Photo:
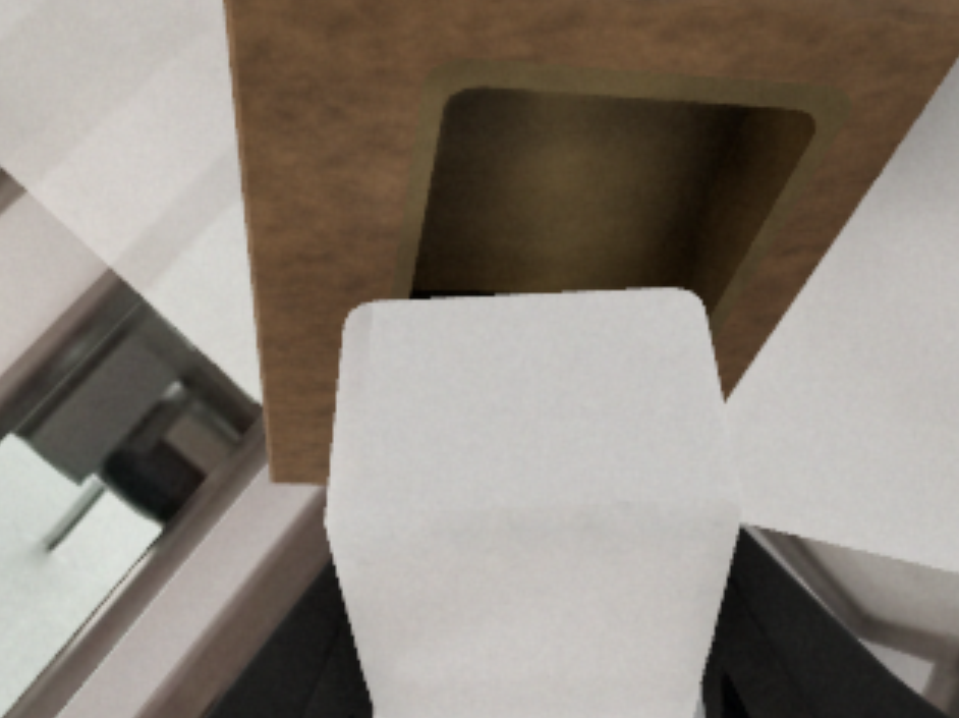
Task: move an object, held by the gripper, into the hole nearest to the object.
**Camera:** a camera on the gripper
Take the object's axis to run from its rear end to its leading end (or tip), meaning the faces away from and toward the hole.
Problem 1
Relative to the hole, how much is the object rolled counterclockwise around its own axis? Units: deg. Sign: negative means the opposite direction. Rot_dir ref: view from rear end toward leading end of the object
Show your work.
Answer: Across its leading end, its midline runs from [366, 457] to [679, 442]
Matched to the hole, that would run from [365, 442] to [675, 456]
So it's rolled about 10° counterclockwise
So: 10

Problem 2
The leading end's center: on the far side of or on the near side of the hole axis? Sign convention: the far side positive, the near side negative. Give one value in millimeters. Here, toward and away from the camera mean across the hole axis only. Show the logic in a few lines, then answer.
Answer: Leading end at [523, 450], hole at [575, 268]
Gap along the axis ≈ 17.6 mm
Pushed straight in, it lands at [517, 308]
Its miss has a component of 36.9 px to the far side
Scale that way ≈ 4.64 px/mm
Offset = 36.9 / 4.64 = 8.0 mm
So: 8.0

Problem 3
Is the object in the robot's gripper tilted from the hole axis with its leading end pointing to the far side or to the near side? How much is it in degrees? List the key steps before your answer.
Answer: If it were straight, the object would be seen about 67° from end-on
It's seen about 58° from end-on
Its rear end leans 67 - 58 = 9° to the near side, so its leading end points to the far side
So: Far side, 9 degrees

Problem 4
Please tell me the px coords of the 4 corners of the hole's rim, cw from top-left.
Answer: [432, 82], [827, 111], [669, 387], [396, 379]

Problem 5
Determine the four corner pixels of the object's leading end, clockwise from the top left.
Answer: [329, 294], [704, 277], [663, 559], [394, 573]

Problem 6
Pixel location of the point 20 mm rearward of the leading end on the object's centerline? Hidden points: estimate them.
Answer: [531, 631]

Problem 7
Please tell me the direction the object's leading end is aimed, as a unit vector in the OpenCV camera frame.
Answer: [-0.04, -0.72, 0.69]

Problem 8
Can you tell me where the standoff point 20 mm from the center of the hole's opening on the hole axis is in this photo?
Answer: [589, 436]

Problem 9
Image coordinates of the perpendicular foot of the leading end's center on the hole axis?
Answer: [587, 414]
